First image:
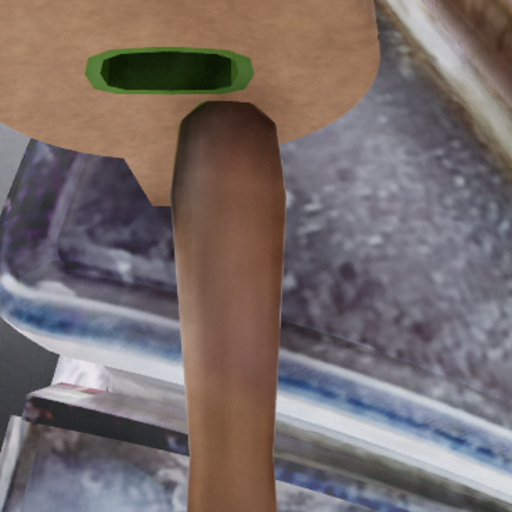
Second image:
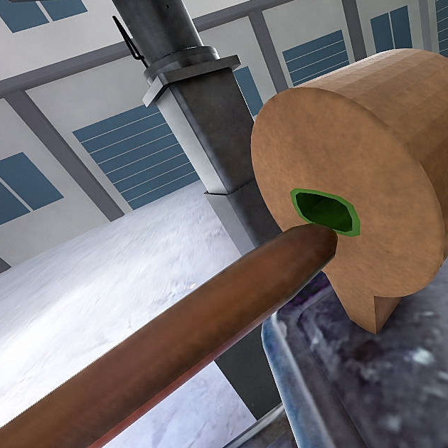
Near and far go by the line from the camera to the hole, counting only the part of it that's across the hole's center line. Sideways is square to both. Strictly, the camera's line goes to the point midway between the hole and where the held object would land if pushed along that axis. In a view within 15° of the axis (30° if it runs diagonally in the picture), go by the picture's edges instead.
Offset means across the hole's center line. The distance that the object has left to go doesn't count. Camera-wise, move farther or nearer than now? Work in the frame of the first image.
Farther
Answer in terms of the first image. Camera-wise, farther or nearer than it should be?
Nearer
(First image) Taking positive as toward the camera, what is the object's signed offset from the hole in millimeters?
+1 mm
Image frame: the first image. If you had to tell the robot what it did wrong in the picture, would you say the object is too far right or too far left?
I'd say it's too far right.
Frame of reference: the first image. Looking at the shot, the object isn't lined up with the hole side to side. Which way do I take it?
Left
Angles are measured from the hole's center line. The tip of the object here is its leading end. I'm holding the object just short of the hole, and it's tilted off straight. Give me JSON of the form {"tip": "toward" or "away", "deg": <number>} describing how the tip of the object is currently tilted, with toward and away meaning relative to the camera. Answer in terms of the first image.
{"tip": "away", "deg": 5}
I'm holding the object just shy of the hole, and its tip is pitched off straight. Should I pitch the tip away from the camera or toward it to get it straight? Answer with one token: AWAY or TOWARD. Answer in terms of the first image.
TOWARD
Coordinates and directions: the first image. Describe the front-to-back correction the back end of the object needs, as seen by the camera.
Leaning away from the camera
